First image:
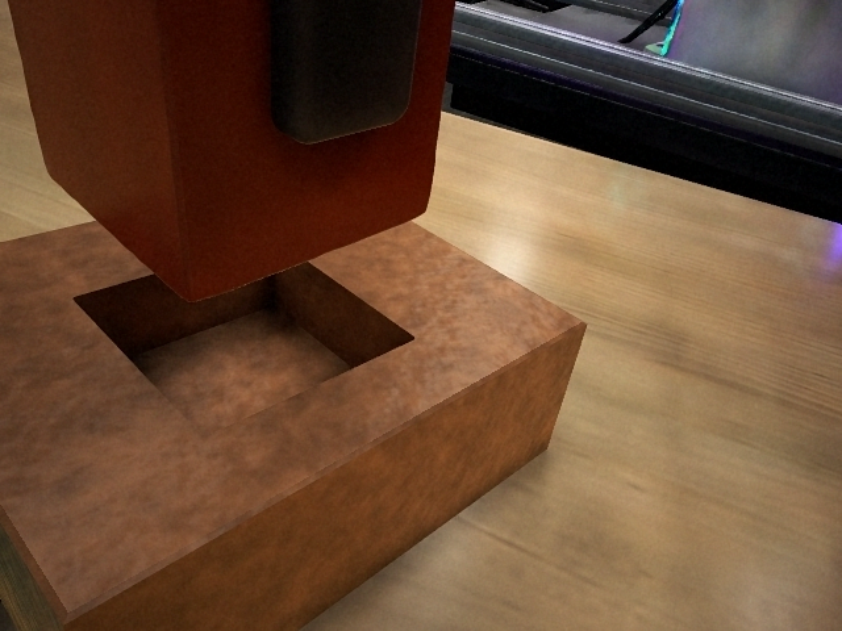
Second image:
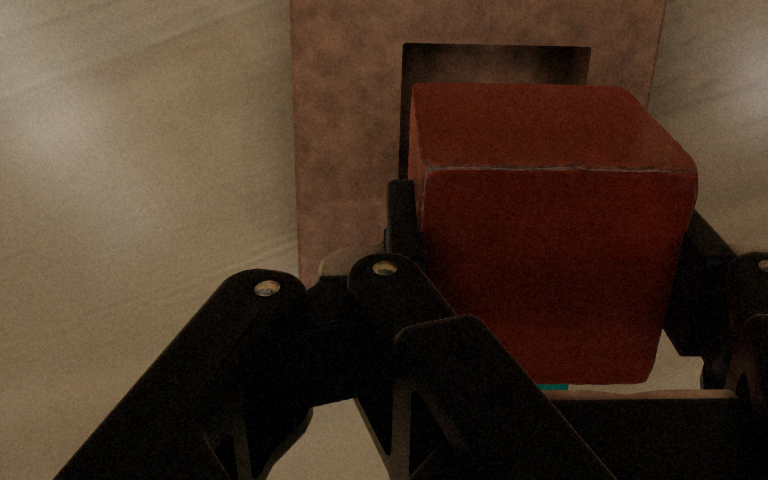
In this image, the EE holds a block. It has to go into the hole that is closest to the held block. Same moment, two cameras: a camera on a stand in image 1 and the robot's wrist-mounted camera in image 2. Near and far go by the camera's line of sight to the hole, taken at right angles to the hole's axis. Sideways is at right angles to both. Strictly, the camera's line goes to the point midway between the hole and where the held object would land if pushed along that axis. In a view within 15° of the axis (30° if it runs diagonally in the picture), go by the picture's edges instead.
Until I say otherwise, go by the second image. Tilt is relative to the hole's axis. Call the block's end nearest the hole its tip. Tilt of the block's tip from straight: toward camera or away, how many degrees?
Toward, 3.9°
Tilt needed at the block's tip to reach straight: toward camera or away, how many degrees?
Away, 3.9°
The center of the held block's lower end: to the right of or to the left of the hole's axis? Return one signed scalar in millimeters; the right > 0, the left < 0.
0.1
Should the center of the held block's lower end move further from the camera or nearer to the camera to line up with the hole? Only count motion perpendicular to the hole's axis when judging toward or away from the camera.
nearer
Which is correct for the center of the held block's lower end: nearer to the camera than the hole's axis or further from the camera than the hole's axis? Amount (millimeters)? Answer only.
2.7 mm further
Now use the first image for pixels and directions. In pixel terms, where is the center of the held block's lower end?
x=239, y=196
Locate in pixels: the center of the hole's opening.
x=246, y=318
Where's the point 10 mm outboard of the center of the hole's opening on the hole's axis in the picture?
x=246, y=278
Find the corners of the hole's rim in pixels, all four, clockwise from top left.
x=71, y=297, x=275, y=238, x=416, y=338, x=204, y=438
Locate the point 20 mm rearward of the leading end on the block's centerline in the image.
x=234, y=90
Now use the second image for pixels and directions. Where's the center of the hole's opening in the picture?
x=489, y=134
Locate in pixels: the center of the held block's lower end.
x=507, y=179
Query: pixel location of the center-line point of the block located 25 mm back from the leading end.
x=524, y=225
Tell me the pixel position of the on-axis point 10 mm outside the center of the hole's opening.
x=493, y=145
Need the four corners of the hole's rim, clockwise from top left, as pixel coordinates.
x=402, y=42, x=591, y=46, x=567, y=218, x=397, y=214
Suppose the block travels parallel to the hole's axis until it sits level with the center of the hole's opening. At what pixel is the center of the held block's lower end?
x=492, y=143
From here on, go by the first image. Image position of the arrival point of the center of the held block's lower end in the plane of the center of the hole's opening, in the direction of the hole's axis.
x=240, y=324
